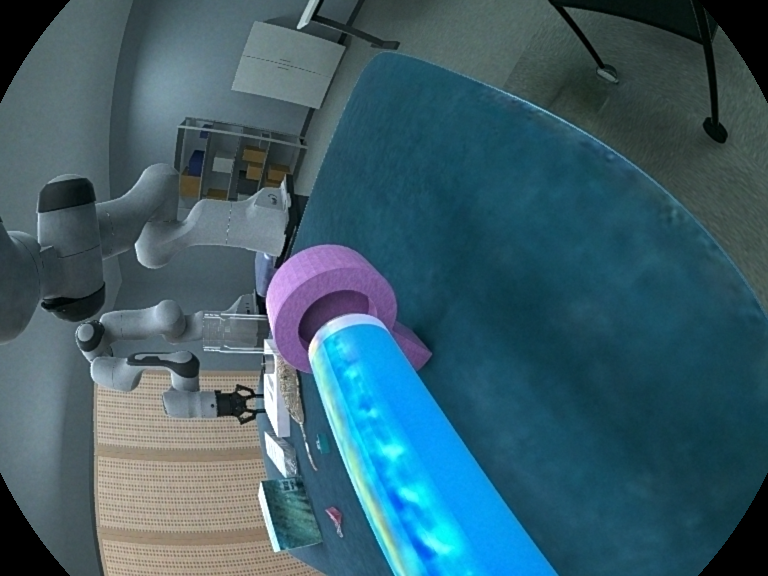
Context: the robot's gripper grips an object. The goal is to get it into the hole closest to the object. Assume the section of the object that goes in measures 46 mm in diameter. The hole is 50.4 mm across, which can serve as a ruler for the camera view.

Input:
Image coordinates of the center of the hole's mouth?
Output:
[339, 326]
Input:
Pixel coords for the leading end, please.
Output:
[347, 342]
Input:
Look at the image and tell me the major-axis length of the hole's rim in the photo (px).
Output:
83 px
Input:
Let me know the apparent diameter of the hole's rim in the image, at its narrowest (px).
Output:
63 px
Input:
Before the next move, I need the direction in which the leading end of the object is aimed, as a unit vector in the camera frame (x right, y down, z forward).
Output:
[-0.38, -0.49, 0.78]
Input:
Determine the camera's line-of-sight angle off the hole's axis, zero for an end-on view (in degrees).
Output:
41°
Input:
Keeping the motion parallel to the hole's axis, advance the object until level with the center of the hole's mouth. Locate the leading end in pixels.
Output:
[338, 327]
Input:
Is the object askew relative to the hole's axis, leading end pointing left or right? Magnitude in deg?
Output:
right, 3°
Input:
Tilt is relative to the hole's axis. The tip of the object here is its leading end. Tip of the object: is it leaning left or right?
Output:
Right.
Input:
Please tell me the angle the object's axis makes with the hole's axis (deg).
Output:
4°
